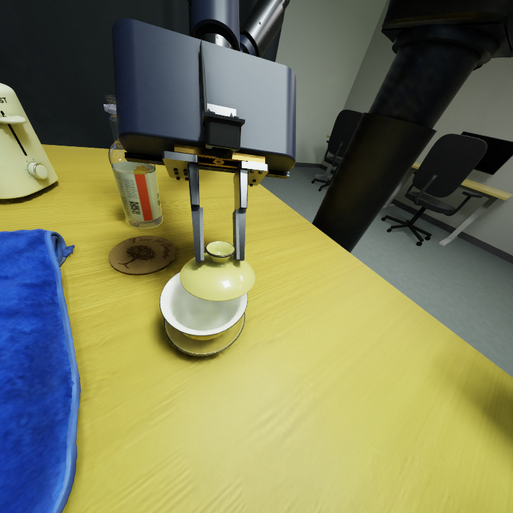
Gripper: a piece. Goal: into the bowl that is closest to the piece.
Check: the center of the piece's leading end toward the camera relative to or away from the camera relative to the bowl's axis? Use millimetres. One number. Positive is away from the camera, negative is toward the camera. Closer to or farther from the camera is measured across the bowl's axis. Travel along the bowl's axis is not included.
7.1
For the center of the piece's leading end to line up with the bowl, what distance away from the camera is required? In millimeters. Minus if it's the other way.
-7.1
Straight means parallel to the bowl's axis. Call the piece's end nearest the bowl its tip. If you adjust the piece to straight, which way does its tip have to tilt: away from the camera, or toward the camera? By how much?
Away from the camera, 8.4 degrees
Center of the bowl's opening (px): x=206, y=294
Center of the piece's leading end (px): x=219, y=274
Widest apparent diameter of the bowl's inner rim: 84 px
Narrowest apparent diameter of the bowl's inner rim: 66 px
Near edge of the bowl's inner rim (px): x=202, y=333
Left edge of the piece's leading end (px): x=180, y=273
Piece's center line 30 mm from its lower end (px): x=220, y=249
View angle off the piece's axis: 51.0 degrees
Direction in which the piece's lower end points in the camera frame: [-0.15, 0.83, 0.53]
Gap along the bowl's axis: 25.4 mm
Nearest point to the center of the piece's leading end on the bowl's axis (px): x=207, y=279
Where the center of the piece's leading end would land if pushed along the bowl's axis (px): x=217, y=289
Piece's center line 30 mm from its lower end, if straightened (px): x=221, y=252
